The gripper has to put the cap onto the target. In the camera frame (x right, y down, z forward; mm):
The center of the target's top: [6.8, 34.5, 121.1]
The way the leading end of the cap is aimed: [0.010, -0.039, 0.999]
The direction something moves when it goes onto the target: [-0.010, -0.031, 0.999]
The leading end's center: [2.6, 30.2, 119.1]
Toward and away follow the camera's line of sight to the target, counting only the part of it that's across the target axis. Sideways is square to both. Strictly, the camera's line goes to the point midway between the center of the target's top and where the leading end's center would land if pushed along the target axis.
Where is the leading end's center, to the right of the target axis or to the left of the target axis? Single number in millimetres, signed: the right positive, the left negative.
-3.5
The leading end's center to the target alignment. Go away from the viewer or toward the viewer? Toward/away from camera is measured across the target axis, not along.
away
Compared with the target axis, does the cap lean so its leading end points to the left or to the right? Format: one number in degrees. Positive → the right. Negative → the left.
1
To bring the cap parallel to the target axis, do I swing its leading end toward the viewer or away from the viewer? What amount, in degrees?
0°
